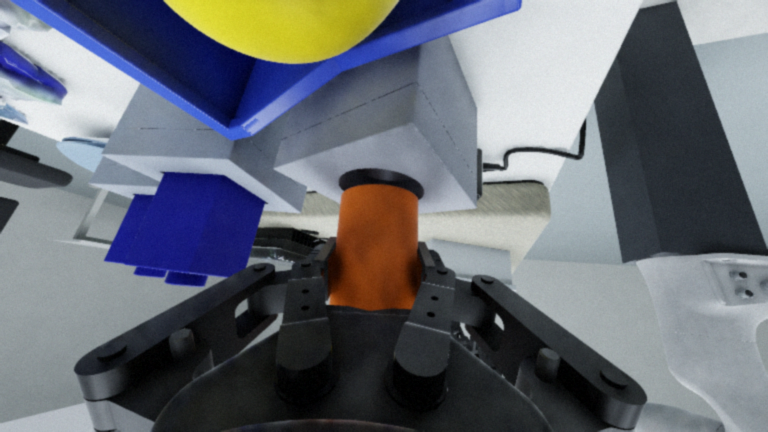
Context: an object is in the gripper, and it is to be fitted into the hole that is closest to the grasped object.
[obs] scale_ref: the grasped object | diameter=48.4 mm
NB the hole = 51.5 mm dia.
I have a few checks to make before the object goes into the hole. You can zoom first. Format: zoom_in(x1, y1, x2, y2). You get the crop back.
zoom_in(240, 130, 480, 370)
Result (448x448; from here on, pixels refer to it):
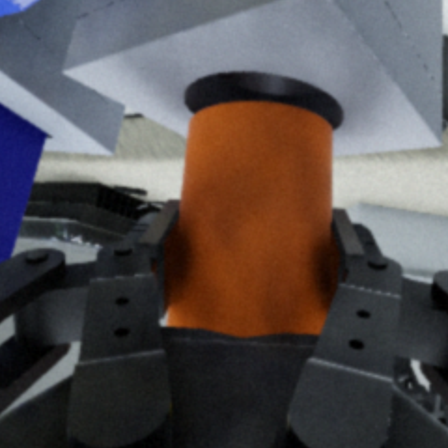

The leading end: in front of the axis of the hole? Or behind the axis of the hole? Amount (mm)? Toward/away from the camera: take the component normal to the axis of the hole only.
Behind, 4.9 mm

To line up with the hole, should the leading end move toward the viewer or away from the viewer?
Toward
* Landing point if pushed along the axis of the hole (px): (262, 117)
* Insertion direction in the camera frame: [0.12, -0.94, 0.31]
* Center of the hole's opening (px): (263, 111)
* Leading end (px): (261, 130)
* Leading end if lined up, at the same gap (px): (261, 125)
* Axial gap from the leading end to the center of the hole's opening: 4.7 mm
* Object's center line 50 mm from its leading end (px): (251, 283)
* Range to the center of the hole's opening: 15.2 cm
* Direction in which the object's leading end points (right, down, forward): [0.05, -0.95, 0.30]
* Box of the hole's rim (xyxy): [183, 72, 343, 141]
